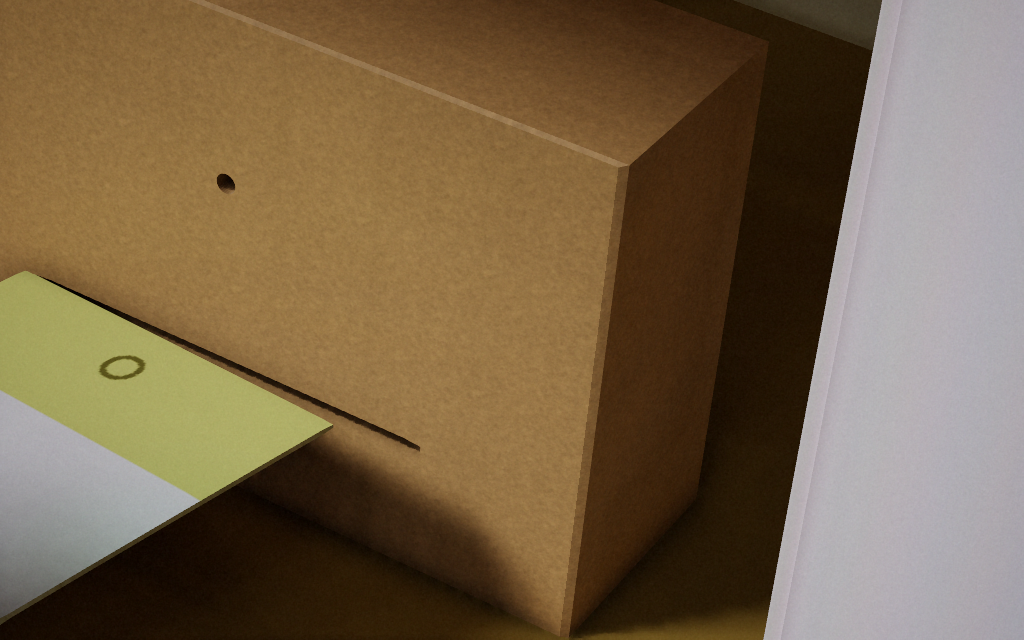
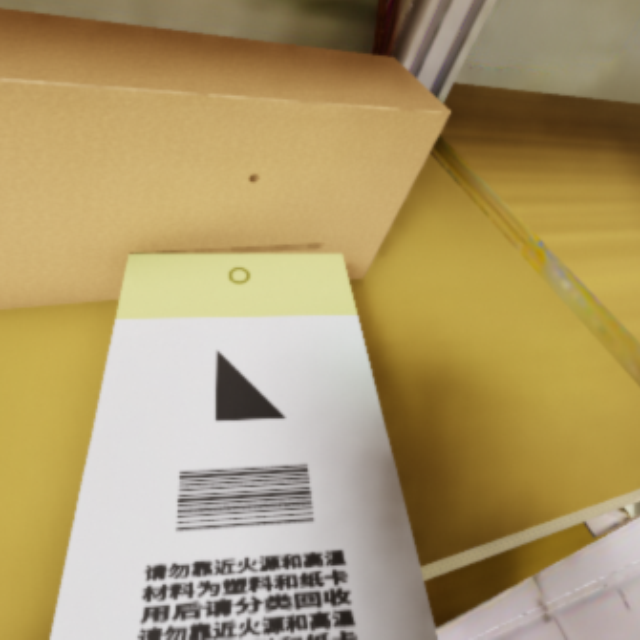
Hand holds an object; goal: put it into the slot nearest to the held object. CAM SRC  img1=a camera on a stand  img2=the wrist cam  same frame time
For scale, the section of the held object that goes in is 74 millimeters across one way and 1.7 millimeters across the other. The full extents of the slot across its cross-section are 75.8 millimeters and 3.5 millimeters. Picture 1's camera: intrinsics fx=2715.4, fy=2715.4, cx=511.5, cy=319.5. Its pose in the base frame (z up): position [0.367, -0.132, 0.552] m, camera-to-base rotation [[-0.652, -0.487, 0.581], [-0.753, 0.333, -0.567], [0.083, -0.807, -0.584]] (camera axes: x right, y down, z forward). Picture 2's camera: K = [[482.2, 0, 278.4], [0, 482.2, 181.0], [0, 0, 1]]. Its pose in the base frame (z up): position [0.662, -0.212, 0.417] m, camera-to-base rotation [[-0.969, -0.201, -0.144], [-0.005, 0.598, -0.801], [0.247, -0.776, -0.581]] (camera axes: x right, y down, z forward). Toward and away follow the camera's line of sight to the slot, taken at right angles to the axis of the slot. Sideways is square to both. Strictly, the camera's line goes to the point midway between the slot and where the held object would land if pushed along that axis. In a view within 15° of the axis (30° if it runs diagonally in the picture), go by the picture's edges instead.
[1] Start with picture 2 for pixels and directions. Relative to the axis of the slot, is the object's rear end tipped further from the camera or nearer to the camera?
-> Nearer
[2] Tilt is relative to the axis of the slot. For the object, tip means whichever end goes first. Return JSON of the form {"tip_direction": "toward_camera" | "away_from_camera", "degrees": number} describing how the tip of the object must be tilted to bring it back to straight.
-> {"tip_direction": "toward_camera", "degrees": 3}
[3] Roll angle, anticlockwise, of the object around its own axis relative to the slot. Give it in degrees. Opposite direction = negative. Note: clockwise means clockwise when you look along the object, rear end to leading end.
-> +9
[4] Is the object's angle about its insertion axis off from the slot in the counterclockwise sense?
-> Yes.
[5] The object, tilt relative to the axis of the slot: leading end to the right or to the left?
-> Right
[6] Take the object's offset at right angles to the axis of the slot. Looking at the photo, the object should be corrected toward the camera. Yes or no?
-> No
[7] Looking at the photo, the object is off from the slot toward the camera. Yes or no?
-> Yes
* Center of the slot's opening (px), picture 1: x=221, y=365
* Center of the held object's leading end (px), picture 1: x=171, y=344
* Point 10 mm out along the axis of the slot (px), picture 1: x=184, y=395
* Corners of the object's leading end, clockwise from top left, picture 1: x=34, y=273, x=321, y=417, x=322, y=423, x=35, y=279
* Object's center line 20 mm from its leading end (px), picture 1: x=71, y=400
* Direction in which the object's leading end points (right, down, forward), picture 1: [0.69, -0.42, 0.60]
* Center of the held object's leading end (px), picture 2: x=238, y=254
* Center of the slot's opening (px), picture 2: x=234, y=250
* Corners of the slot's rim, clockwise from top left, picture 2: x=129, y=252, x=324, y=242, x=322, y=248, x=128, y=259
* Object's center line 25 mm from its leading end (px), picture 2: x=240, y=316
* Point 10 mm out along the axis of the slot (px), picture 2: x=240, y=270
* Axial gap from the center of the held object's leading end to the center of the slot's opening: 10.0 mm
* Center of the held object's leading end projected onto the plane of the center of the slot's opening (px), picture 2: x=232, y=233
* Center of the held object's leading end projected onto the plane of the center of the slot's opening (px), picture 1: x=209, y=314
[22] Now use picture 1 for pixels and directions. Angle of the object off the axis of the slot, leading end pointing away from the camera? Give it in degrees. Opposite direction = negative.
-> -10
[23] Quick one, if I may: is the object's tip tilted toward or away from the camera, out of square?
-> Toward
